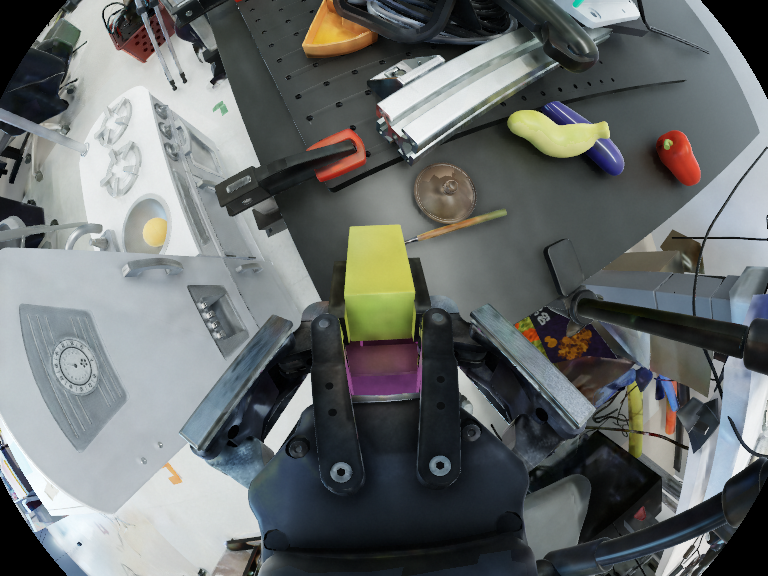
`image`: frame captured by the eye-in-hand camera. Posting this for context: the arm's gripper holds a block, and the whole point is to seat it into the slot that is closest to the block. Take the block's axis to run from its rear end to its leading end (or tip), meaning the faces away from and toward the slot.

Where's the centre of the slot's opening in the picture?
[387, 305]
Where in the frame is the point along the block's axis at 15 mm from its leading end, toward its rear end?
[377, 277]
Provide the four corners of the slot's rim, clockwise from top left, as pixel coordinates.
[361, 277], [408, 275], [421, 343], [360, 346]
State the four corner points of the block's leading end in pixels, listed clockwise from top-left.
[353, 267], [399, 265], [412, 339], [350, 342]
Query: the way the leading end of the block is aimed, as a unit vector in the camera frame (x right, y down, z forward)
[0.01, 0.77, 0.64]
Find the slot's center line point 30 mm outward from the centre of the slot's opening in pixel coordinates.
[386, 259]
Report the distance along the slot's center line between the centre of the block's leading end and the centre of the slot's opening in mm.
5.5 mm
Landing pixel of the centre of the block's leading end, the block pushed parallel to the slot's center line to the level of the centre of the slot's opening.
[378, 306]
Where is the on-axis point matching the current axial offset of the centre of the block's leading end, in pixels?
[387, 297]
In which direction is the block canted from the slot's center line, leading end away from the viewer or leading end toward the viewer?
away
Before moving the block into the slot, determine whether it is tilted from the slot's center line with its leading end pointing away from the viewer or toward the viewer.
away
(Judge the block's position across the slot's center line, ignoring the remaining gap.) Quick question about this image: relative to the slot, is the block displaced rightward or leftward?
It's displaced leftward.
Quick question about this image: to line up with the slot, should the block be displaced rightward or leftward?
It should be displaced rightward.
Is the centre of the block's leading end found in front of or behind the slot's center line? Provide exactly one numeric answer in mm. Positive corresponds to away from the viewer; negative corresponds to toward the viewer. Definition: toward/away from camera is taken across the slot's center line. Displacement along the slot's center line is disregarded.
-0.5
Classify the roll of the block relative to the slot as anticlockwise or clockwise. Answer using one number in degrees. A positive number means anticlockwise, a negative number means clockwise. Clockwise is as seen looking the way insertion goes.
+1
